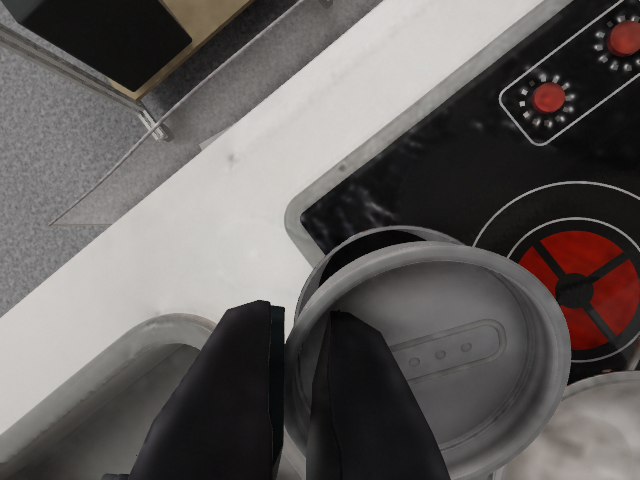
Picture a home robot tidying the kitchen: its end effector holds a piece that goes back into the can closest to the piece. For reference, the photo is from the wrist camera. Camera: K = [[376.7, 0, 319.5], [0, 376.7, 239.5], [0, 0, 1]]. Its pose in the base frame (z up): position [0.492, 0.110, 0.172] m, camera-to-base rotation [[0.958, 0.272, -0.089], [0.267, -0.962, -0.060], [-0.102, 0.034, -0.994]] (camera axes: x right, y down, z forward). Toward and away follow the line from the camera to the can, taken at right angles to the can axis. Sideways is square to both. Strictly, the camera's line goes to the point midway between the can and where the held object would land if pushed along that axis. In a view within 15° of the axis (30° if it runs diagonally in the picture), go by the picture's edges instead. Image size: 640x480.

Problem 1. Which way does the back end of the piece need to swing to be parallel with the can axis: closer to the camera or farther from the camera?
Closer
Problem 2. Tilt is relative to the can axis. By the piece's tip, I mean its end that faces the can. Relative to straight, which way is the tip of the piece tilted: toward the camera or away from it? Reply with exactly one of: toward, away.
toward
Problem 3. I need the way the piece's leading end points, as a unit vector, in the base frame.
[-0.23, 0.23, -0.95]
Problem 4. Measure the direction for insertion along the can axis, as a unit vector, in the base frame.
[0.00, 0.00, -1.00]
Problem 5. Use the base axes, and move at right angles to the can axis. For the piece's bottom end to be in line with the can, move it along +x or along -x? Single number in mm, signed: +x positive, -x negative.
-0.7
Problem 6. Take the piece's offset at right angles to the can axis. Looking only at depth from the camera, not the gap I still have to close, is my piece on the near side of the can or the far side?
It's on the far side.
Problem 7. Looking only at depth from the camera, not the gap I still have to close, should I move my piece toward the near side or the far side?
Toward the near side.
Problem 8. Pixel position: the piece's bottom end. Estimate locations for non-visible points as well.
(412, 358)
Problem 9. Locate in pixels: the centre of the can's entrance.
(401, 334)
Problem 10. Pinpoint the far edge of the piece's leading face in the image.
(446, 446)
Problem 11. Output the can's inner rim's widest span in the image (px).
216 px
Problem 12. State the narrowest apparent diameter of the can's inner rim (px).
206 px
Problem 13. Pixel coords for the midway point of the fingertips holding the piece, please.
(299, 345)
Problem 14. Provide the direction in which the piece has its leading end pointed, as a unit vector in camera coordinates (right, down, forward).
[-0.06, -0.31, 0.95]
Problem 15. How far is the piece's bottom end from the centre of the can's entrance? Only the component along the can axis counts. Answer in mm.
19.4 mm
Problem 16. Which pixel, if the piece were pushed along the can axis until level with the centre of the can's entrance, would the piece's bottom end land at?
(403, 335)
